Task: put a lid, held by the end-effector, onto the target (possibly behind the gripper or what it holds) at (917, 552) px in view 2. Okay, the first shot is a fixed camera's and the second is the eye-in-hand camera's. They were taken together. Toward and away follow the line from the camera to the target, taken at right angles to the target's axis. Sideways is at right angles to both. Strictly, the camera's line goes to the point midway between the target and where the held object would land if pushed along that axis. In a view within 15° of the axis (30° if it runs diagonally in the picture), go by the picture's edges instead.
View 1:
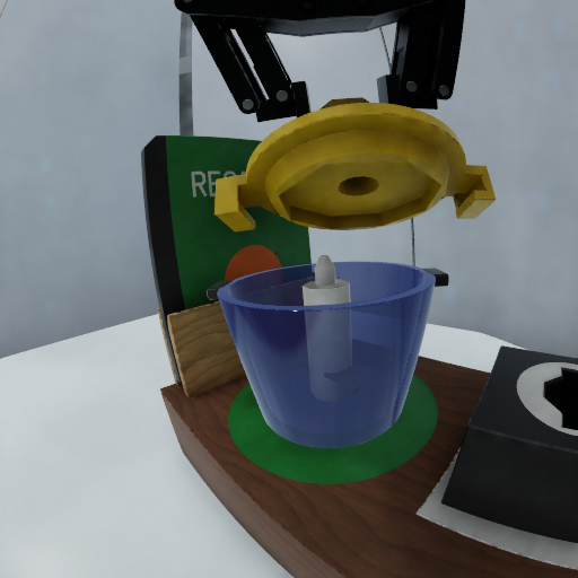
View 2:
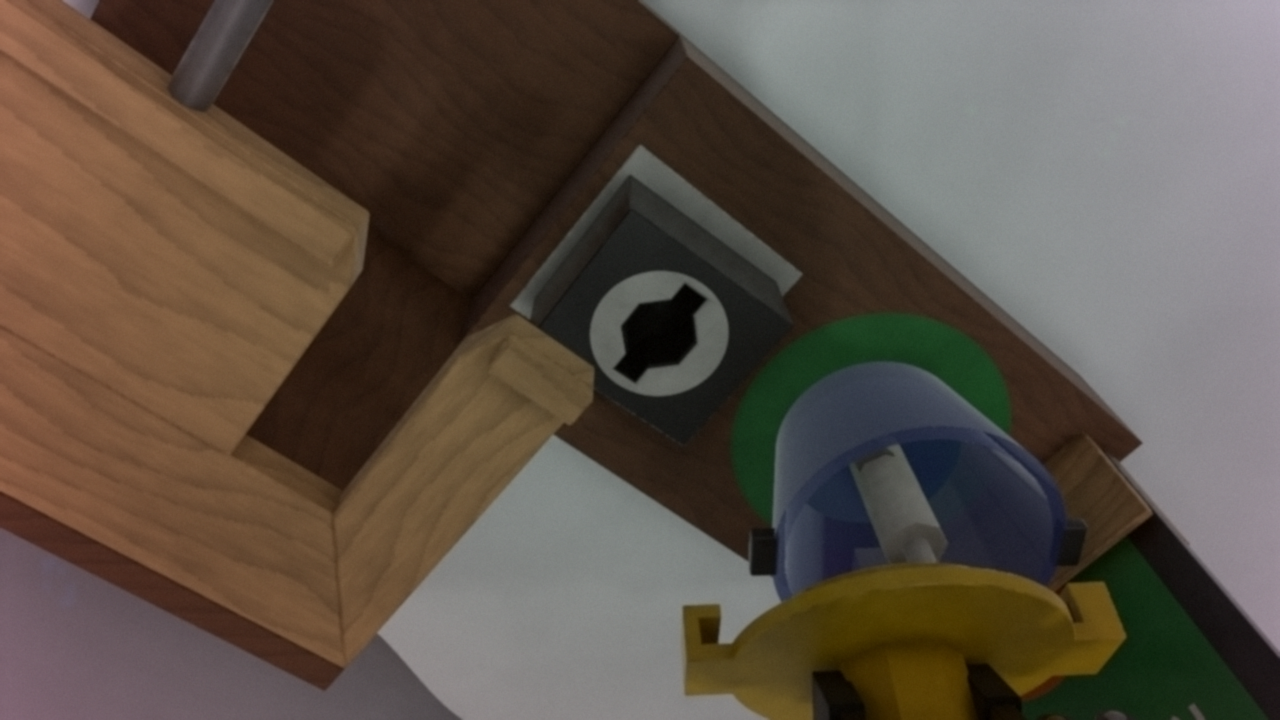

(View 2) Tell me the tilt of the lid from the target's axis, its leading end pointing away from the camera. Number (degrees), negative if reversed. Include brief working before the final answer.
Leading end at [885, 612]
20 mm back along its center line: [906, 706]
If it were straight, that would be at [911, 685]
The difference has a component of 24.2 px farther from the camera
At about 3.68 px/mm, that's 24.2 / 3.68 = 6.6 mm
Its tail end leans asin(6.6 / 20) = 19° that way, so its leading end points closer to the camera
Final answer: -19

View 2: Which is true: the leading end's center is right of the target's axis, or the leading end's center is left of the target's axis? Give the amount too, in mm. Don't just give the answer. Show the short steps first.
Leading end at [885, 612], target at [917, 552]
Gap along the axis ≈ 19.5 mm
Pushed straight on, it lands at [863, 553]
Its miss has a component of 50.4 px left
Scale that way ≈ 4.42 px/mm
Offset = 50.4 / 4.42 = 11.4 mm
Final answer: left, 11.4 mm

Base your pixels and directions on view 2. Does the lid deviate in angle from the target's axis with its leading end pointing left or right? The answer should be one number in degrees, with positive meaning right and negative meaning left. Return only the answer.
7

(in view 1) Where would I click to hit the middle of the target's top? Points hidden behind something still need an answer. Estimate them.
[326, 277]

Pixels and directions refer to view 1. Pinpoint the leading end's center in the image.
[361, 211]

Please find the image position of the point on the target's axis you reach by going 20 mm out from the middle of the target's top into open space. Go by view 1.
[321, 213]

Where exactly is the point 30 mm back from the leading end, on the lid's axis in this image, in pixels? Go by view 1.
[349, 133]

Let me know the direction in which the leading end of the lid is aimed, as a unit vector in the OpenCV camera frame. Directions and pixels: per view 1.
[0.04, 0.99, -0.14]

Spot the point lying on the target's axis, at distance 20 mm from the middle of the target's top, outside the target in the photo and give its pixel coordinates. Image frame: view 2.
[944, 613]

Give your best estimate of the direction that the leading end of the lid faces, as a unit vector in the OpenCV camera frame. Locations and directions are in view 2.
[-0.03, -0.74, 0.67]

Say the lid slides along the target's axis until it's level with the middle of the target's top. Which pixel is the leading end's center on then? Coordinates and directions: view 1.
[365, 274]

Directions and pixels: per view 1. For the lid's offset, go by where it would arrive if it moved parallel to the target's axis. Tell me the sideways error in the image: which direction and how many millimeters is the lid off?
Right, 12.5 mm
